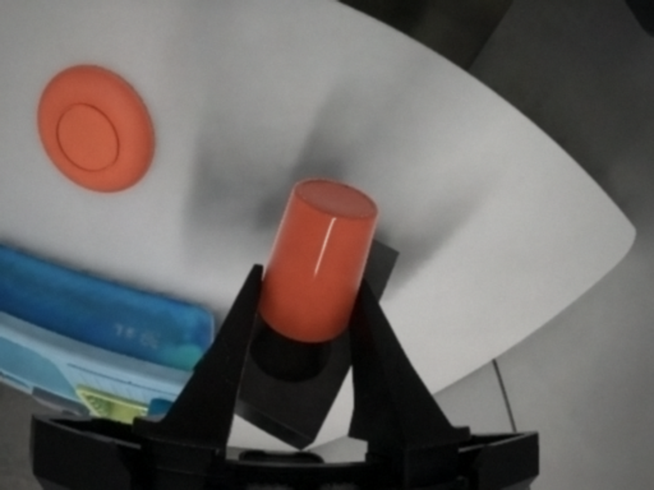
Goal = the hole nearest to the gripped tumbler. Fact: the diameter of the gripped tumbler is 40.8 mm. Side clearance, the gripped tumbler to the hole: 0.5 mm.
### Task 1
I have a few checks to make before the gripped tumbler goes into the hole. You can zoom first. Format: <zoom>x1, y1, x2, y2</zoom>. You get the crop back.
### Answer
<zoom>150, 150, 440, 440</zoom>
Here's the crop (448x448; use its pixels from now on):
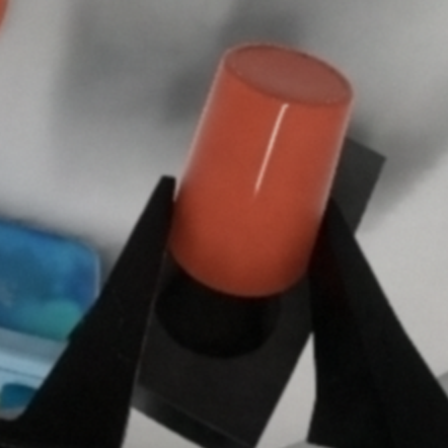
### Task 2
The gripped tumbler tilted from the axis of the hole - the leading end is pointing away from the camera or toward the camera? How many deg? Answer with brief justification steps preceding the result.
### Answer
If it were straight, the gripped tumbler would be seen about 35° from end-on
It's seen about 47° from end-on
Its back end leans 47 - 35 = 12° away from the camera, so its leading end points toward the camera
So: Toward, 12°
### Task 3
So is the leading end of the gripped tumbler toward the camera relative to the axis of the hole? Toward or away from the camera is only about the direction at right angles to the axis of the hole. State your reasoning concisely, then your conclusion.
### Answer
Leading end at (239, 240), hole at (217, 297)
Gap along the axis ≈ 27.1 mm
Pushed straight in, it lands at (221, 285)
Its miss has a component of 12.8 px away from the camera
Scale that way ≈ 2.68 px/mm
Offset = 12.8 / 2.68 = 4.8 mm
So: No
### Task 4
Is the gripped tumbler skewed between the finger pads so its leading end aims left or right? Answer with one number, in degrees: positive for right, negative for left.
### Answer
-1
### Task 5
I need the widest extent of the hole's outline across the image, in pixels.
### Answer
131 px
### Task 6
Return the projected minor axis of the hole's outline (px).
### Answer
112 px
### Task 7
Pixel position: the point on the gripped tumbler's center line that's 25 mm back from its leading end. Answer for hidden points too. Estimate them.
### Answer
(260, 170)
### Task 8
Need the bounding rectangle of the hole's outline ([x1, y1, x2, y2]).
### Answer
[152, 242, 280, 358]
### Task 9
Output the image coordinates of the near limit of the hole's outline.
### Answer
(195, 353)
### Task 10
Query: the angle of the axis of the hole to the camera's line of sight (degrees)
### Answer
29°
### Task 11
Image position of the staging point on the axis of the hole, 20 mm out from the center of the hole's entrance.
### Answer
(229, 266)
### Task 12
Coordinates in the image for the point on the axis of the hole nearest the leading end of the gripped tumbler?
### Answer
(234, 253)
